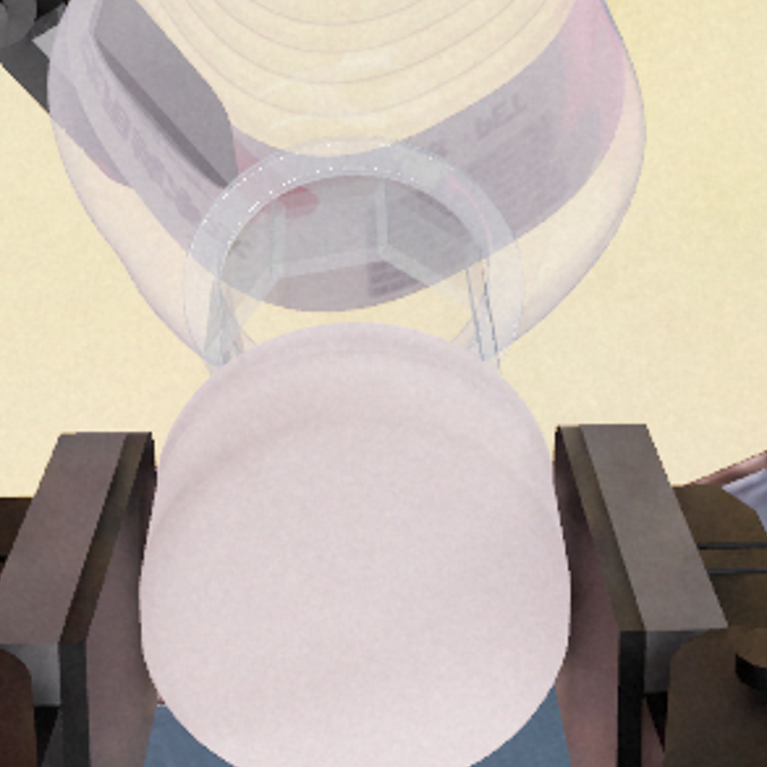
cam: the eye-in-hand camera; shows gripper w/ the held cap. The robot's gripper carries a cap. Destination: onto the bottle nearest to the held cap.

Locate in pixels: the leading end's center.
[355, 500]
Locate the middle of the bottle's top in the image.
[356, 379]
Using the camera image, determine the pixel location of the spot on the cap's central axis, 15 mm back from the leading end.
[355, 609]
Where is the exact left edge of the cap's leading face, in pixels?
[154, 503]
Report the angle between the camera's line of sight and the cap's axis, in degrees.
31 degrees
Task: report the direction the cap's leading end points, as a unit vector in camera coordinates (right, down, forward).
[-0.04, -0.36, 0.93]
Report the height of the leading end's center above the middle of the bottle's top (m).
0.0163 m
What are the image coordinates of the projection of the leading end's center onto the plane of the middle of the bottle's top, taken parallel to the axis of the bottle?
[355, 394]
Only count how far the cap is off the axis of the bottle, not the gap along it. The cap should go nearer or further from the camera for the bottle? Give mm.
Nearer, 1.5 mm.
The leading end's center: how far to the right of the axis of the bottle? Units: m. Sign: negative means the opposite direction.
-0.0001
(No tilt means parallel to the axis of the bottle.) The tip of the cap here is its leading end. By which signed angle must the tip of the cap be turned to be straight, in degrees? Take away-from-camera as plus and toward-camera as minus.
-3°
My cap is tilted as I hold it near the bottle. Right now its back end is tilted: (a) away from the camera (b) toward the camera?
b
